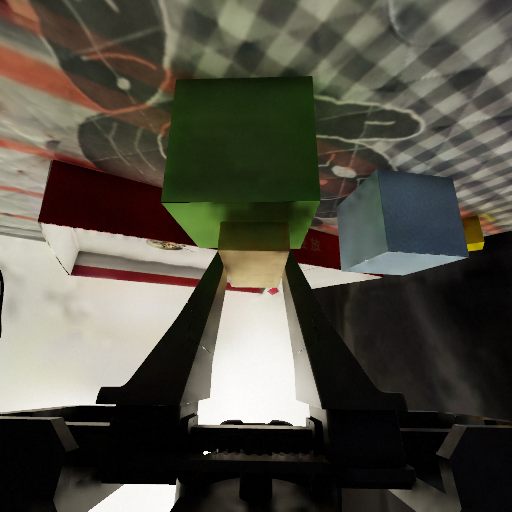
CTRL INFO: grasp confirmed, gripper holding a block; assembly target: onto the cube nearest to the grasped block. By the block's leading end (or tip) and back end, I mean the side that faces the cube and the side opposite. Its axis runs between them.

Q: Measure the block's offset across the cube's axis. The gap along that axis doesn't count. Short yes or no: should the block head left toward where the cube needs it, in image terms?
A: Yes

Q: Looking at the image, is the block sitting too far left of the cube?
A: No

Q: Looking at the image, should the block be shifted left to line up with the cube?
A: Yes

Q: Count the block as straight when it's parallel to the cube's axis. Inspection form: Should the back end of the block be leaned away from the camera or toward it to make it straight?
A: The back end should be leaned 5° away from the camera.

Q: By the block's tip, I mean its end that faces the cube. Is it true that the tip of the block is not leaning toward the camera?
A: Yes

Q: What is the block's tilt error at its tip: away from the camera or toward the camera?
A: The tip is off by 5° away from the camera.

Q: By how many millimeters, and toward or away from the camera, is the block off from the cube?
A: 14.3 mm away from the camera.

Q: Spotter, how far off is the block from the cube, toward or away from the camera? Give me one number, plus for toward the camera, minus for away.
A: -14.3 mm

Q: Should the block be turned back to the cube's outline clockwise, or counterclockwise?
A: counterclockwise

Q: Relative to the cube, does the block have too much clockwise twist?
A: Yes.
